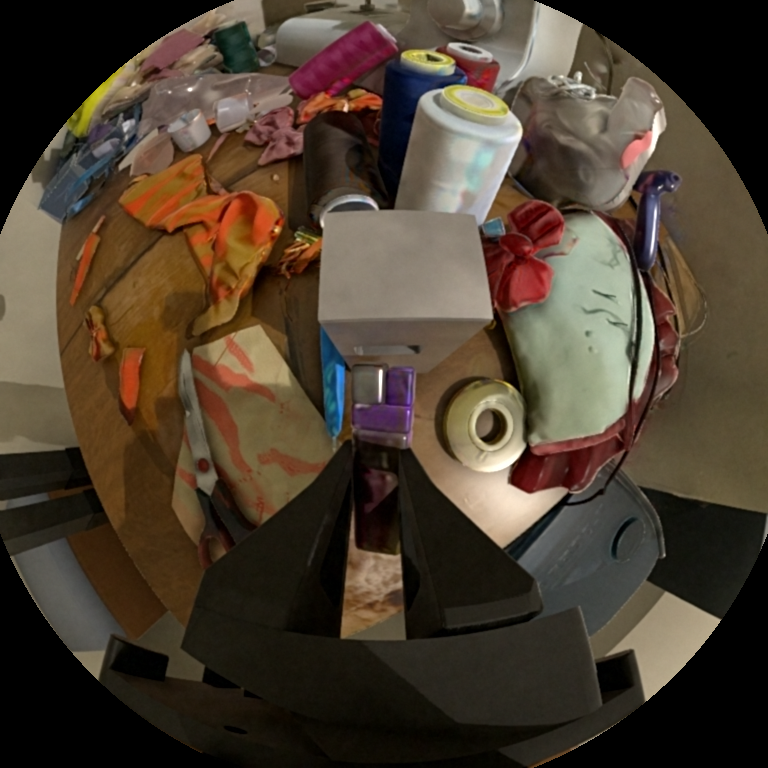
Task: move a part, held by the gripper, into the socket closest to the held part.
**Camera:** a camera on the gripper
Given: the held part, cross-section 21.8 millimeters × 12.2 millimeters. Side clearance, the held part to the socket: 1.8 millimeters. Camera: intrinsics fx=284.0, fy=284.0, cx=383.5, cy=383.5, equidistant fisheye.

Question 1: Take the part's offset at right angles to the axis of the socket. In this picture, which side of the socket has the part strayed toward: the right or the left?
It has strayed toward the left.

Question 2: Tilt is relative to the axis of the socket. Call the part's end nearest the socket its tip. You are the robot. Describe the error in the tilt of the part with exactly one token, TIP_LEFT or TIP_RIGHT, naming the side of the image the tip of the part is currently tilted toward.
TIP_RIGHT

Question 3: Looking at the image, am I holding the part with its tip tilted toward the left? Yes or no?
No

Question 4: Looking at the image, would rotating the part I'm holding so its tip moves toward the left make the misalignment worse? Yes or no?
No

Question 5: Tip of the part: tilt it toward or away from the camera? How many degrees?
Away, 15°

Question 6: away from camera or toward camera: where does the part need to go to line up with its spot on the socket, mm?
away from camera, 5.5 mm

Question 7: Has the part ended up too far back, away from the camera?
No
